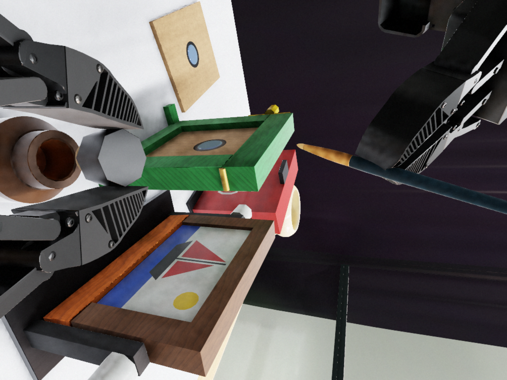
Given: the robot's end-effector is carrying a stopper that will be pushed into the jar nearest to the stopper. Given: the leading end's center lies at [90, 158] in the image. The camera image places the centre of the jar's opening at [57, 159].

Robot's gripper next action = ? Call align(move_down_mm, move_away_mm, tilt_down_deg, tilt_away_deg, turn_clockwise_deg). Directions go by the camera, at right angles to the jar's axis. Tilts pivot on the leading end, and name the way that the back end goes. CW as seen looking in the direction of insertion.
align(0.3, -10.1, -1, 8, 0)

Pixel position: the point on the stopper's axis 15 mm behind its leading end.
[107, 158]

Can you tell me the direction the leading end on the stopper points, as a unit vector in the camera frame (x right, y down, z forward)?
[-0.89, -0.04, 0.46]

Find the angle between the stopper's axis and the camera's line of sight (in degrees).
34

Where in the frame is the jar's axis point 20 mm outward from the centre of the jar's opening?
[83, 159]

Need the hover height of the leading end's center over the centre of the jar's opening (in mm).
14

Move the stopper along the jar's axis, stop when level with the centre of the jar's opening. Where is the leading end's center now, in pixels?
[73, 158]
